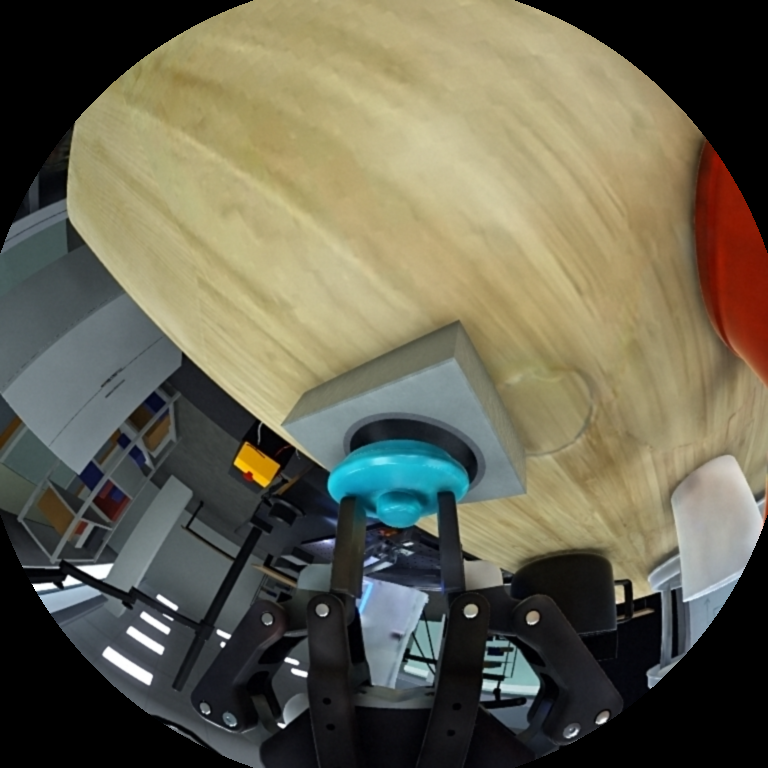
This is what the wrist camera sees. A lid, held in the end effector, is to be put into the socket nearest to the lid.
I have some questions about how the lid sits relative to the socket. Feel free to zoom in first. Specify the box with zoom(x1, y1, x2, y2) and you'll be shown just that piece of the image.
zoom(300, 310, 570, 580)
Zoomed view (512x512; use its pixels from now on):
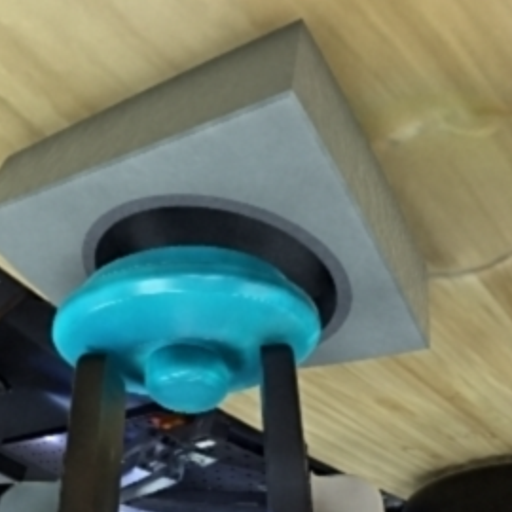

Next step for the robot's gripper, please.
Tilt the lid's rear end 16° to the left, pivoting on its leading end. Shift the lid 0.0047 m to the right and 0.0017 m away from the viewer. Then guide it straight in.
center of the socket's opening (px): (211, 292)
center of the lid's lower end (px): (185, 307)
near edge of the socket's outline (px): (237, 211)
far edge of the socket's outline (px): (193, 347)
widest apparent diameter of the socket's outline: 247 px
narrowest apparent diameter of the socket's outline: 140 px
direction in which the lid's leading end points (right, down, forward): [0.02, -0.66, 0.75]
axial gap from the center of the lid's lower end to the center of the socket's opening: 0.0068 m
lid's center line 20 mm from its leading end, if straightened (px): (159, 385)
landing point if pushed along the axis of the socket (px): (193, 283)
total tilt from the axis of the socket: 16°
